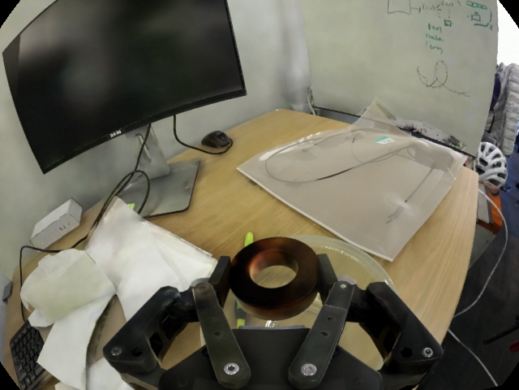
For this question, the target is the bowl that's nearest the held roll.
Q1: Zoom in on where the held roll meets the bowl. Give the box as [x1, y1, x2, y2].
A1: [170, 70, 490, 390]
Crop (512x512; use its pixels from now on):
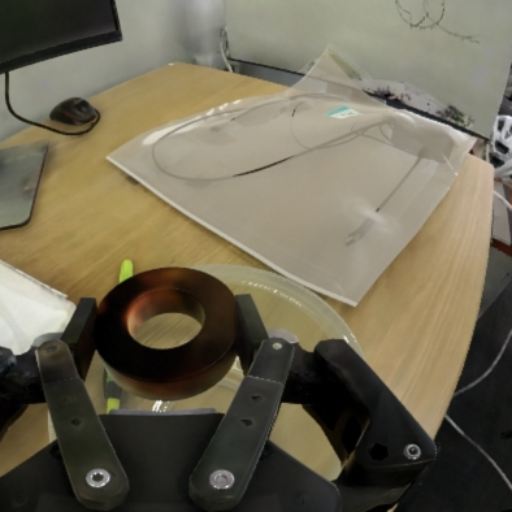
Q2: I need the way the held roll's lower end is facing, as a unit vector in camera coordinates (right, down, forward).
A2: [0.15, 0.85, 0.50]
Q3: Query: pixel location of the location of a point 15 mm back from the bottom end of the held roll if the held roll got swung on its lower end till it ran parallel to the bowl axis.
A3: (166, 326)
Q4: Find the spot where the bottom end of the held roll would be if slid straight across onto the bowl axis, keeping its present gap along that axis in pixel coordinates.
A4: (216, 376)
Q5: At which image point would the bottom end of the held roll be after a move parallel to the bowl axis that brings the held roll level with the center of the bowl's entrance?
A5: (174, 364)
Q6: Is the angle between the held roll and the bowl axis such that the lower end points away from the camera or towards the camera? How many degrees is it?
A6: Towards, 9 deg
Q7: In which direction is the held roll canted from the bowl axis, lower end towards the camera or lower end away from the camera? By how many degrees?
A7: Towards, 9 deg
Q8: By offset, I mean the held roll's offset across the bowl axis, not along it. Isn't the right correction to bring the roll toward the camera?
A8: Yes
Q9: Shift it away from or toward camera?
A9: Toward
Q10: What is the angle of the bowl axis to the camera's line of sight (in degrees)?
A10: 17 deg
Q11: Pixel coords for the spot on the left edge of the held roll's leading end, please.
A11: (101, 345)
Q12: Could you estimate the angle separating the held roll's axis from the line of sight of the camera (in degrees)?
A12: 36 deg
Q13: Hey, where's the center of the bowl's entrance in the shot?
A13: (215, 395)
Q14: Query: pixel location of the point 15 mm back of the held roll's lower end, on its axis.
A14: (166, 321)
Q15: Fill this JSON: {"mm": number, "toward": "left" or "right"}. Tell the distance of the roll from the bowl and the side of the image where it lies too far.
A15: {"mm": 19.5, "toward": "left"}
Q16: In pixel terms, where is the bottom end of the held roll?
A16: (169, 340)
